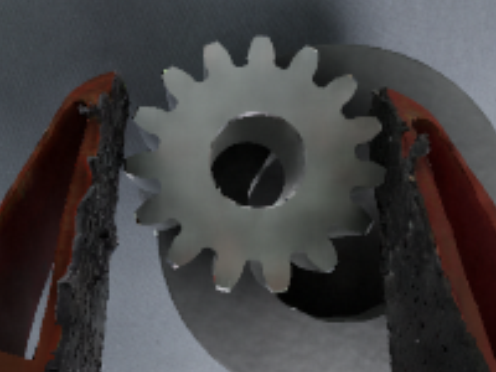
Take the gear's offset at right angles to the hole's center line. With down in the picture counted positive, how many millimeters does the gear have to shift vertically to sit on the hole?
9 mm

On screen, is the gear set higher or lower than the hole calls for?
higher

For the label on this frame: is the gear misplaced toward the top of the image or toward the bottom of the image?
Top

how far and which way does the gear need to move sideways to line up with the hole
21 mm right

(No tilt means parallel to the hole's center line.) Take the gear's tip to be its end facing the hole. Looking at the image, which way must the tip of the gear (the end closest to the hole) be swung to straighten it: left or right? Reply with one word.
right

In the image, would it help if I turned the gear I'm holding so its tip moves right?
Yes

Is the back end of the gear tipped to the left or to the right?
right

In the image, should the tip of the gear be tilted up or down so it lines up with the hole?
down

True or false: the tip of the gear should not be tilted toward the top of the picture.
True

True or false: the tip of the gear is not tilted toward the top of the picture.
False
